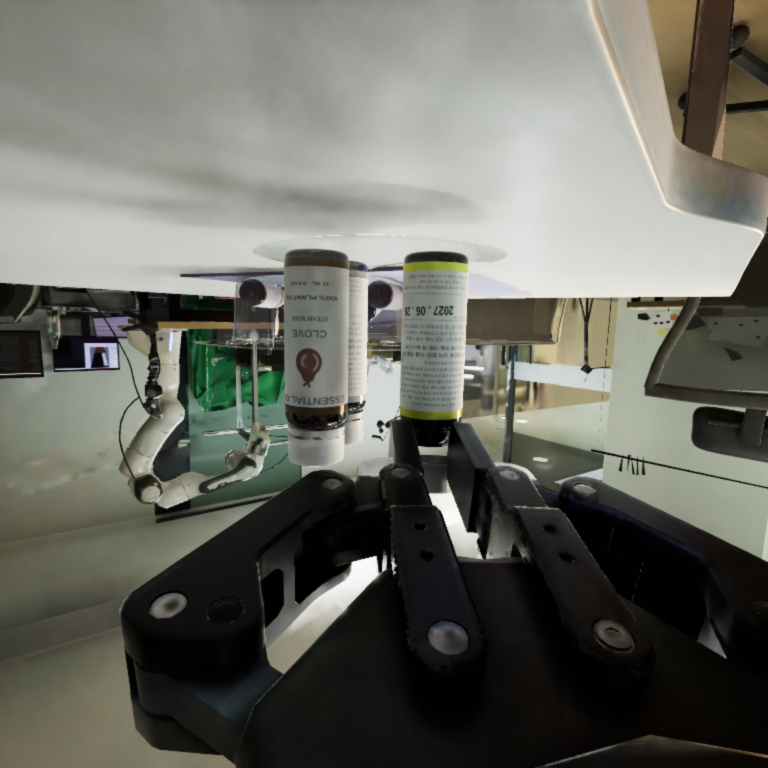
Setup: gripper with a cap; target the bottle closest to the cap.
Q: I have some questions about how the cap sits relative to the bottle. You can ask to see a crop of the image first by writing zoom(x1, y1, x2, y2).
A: zoom(370, 410, 470, 510)
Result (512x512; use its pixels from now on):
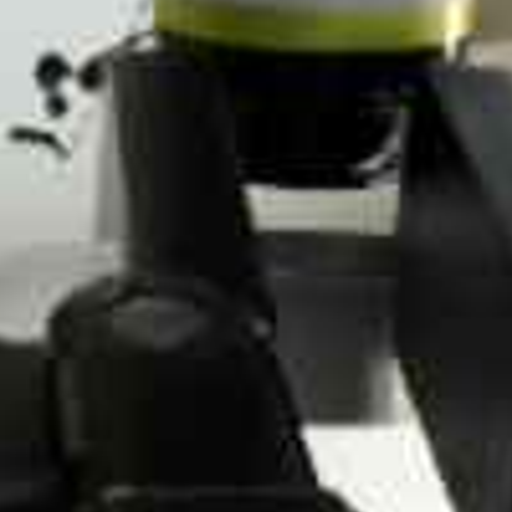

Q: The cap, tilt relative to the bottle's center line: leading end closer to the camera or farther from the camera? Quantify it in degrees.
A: Farther, 17 degrees
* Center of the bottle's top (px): (305, 162)
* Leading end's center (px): (279, 231)
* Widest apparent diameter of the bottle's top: 213 px
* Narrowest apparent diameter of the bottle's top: 55 px
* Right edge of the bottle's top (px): (413, 167)
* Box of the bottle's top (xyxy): [199, 135, 412, 191]
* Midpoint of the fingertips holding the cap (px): (297, 186)
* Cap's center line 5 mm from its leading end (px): (277, 298)
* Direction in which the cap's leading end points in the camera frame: [0.04, -0.99, 0.16]
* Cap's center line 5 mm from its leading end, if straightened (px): (276, 295)
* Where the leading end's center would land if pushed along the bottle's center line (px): (281, 162)
